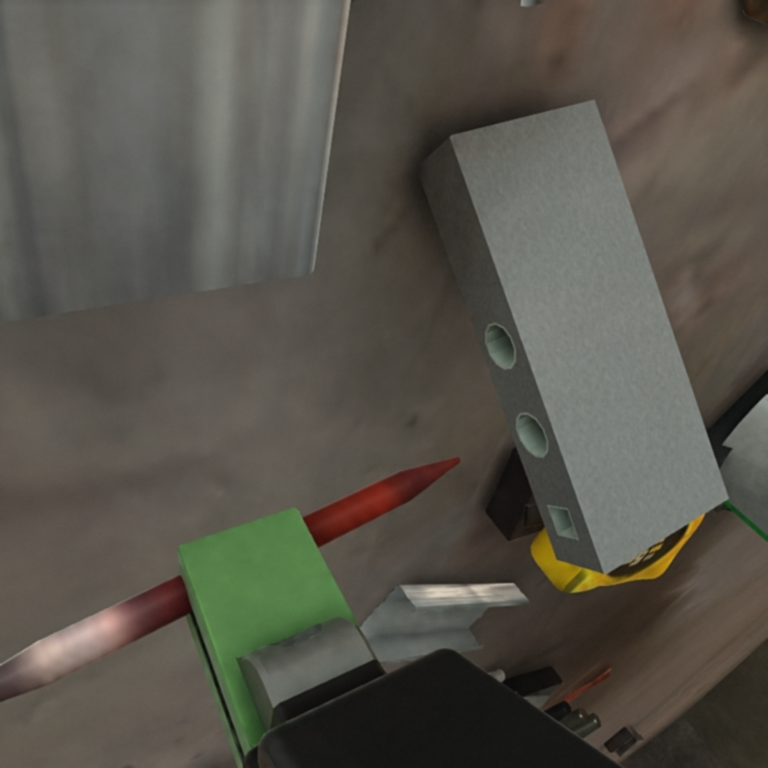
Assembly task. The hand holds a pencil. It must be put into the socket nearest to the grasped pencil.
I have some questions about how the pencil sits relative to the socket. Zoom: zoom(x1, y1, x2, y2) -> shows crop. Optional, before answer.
zoom(310, 320, 590, 600)
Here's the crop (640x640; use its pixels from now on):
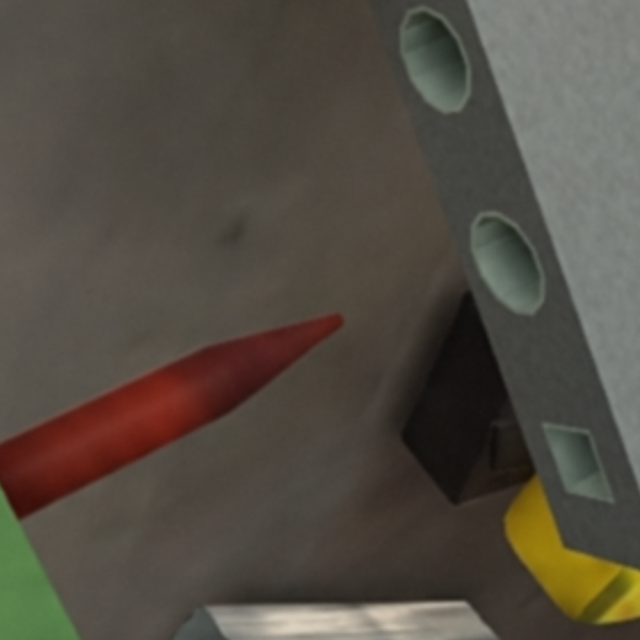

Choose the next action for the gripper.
Tilt the pencil's rear end 12° away from the camera, pivoting on its leading end. Shift the pencil 2 mm down in the image and 2 mm toward the camera. Then push it straight in.

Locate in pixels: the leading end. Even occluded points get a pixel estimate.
(342, 317)

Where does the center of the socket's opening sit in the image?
(506, 263)

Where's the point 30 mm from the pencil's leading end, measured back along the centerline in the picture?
(115, 428)

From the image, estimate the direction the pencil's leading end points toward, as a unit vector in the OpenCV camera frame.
[0.78, -0.29, 0.55]

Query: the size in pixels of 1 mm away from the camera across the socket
4.8

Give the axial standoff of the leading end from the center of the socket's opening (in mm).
20 mm

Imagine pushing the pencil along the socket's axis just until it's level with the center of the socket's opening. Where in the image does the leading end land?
(486, 249)

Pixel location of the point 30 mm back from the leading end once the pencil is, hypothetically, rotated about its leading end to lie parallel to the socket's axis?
(93, 435)
